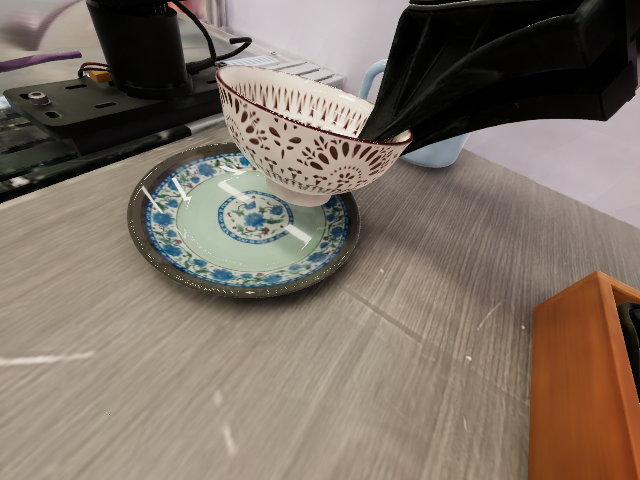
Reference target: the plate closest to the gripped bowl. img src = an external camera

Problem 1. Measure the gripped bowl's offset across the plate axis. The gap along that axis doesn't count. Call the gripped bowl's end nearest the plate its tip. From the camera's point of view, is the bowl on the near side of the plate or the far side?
The far side.

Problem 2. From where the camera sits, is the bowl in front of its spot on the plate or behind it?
behind

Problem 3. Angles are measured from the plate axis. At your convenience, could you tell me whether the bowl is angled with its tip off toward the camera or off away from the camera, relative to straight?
Toward

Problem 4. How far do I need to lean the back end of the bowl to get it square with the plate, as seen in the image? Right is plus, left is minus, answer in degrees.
-6°

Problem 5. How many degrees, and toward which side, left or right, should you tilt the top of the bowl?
6 degrees, left

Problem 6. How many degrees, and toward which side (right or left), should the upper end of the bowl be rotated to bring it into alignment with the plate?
6° to the left

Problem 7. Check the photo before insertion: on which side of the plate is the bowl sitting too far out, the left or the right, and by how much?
The right, 28.9 mm

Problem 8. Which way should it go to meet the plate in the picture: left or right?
Left
